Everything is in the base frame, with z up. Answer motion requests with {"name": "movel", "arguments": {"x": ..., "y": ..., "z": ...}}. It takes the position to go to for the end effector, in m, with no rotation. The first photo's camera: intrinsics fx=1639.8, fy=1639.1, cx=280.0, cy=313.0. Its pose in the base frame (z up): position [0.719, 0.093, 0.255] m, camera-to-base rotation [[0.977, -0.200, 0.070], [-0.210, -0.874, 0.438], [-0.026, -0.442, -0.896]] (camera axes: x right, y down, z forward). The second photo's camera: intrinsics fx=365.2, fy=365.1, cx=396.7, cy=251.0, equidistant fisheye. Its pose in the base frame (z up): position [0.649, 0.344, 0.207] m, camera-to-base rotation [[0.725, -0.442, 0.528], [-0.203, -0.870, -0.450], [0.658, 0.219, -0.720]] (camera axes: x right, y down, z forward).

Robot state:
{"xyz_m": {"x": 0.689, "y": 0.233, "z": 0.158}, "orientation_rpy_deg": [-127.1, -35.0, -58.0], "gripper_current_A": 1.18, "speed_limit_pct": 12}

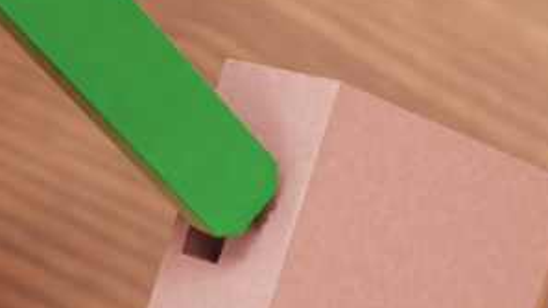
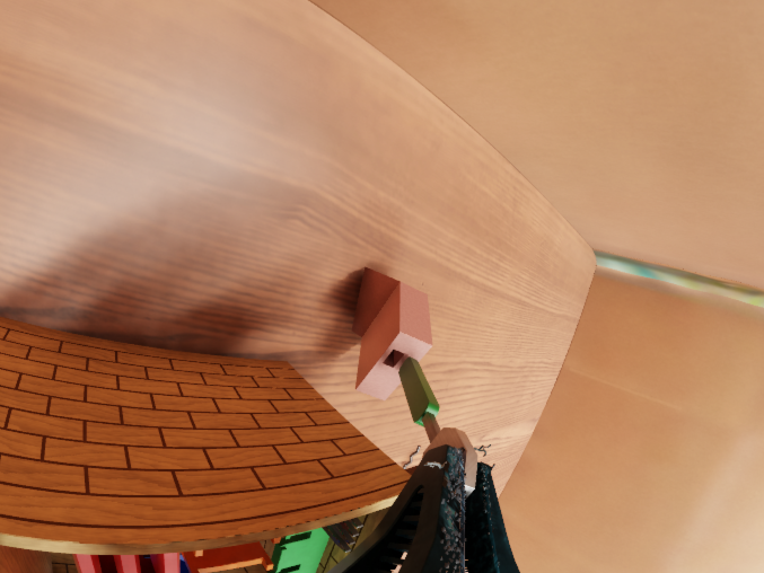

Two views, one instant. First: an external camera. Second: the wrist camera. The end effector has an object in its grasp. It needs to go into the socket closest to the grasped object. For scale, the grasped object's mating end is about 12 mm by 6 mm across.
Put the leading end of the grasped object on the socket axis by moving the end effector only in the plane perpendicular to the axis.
{"name": "movel", "arguments": {"x": 0.684, "y": 0.238, "z": 0.153}}
